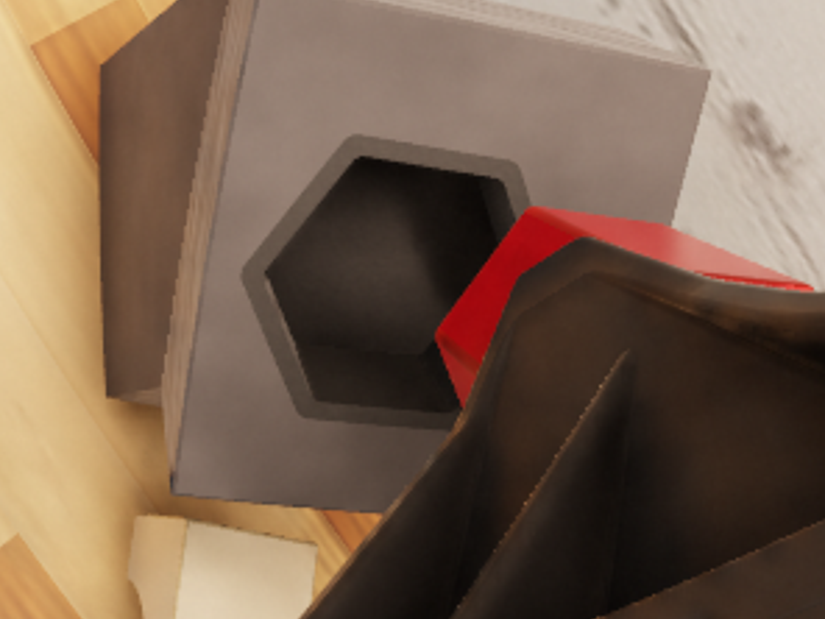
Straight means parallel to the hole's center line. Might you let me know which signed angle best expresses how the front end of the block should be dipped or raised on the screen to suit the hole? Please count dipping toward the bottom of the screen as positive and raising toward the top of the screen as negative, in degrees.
-6°
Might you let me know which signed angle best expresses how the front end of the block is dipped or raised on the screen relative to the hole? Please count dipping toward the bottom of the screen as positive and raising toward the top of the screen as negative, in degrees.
+6°
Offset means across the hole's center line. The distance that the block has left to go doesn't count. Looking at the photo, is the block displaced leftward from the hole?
No
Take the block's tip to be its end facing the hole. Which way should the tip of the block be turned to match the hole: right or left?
Right
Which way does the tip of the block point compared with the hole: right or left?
Left
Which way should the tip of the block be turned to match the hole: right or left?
Right
